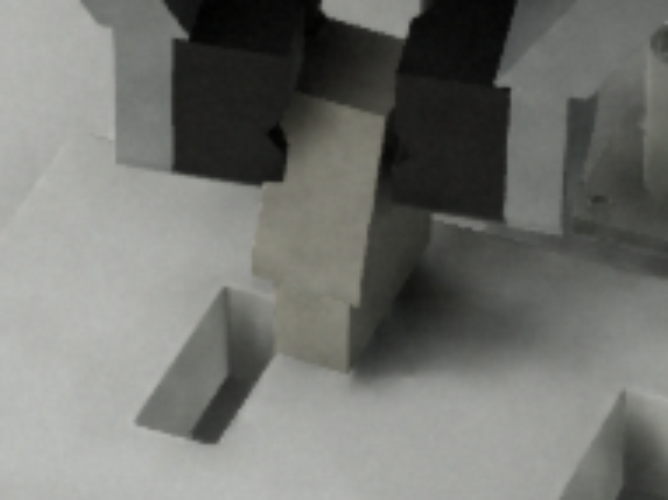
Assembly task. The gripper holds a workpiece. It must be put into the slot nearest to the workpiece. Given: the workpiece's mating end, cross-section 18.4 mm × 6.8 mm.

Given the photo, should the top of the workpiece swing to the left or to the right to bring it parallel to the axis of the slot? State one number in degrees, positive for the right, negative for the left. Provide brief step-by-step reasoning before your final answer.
Leading end at [353, 295]
20 mm back along its center line: [356, 118]
If it were straight, that would be at [350, 109]
The difference has a component of 5.3 px to the right
At about 12.08 px/mm, that's 5.3 / 12.08 = 0.4 mm
Its top leans asin(0.4 / 20) = 1° that way, so its leading end points to the left
Answer: -1

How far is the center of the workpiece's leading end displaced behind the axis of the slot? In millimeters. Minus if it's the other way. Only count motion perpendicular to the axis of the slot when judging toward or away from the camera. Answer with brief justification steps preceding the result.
Leading end at [353, 295], slot at [220, 363]
Gap along the axis ≈ 2.1 mm
Pushed straight in, it lands at [353, 314]
Its miss has a component of 45.7 px away from the viewer
Scale that way ≈ 7.64 px/mm
Offset = 45.7 / 7.64 = 6.0 mm
Answer: 6.0

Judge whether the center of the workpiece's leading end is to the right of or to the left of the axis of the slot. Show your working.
Leading end at [353, 295], slot at [220, 363]
Gap along the axis ≈ 2.1 mm
Pushed straight in, it lands at [353, 314]
Its miss has a component of 134.6 px to the right
Scale that way ≈ 11.83 px/mm
Offset = 134.6 / 11.83 = 11.4 mm
Answer: Right

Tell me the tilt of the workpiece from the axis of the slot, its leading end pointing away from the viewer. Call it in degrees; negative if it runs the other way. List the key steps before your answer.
If it were straight, the workpiece would be seen about 50° from end-on
It's seen about 47° from end-on
Its top leans 50 - 47 = 3° toward the viewer, so its leading end points away from the viewer
Answer: 3

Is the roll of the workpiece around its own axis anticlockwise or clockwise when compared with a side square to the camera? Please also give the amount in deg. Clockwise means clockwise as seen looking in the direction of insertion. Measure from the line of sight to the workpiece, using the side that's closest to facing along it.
Clockwise, 22 deg

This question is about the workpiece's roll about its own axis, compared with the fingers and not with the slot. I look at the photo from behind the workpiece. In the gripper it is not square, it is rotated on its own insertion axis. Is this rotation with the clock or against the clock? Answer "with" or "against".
with

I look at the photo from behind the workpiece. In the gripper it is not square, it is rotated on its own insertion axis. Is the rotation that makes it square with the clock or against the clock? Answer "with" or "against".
against

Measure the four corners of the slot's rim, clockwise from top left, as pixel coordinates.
[225, 283], [306, 305], [215, 445], [132, 423]

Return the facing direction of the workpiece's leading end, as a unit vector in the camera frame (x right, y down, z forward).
[0.00, 0.74, 0.68]

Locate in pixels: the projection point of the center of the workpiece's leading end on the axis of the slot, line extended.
[219, 344]
